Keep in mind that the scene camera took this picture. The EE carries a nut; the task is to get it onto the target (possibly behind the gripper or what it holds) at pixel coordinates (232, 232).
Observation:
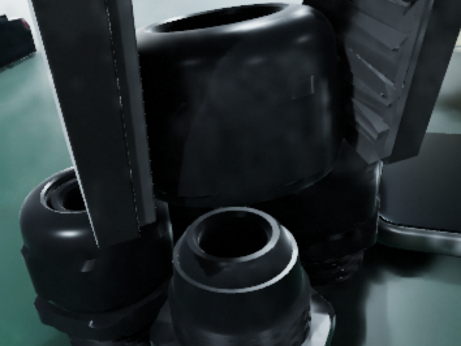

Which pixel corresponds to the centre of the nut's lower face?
(234, 160)

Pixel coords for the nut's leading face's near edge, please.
(239, 207)

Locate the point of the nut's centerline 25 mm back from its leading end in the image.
(216, 26)

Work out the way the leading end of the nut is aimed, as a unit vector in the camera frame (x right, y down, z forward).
[0.17, 0.92, 0.37]

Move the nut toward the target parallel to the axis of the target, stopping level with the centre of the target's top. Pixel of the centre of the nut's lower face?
(242, 246)

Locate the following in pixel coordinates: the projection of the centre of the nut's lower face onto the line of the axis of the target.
(223, 149)

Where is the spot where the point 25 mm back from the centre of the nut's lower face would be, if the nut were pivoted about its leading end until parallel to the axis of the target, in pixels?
(222, 27)

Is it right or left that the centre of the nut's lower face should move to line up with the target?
Left

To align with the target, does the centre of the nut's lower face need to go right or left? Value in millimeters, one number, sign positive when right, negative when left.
-1.9

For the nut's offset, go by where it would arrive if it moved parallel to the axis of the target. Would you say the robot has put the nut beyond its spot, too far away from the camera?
No

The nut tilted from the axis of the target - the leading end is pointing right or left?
Right

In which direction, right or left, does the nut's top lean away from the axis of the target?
Left

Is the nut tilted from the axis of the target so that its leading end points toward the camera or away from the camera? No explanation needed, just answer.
Toward
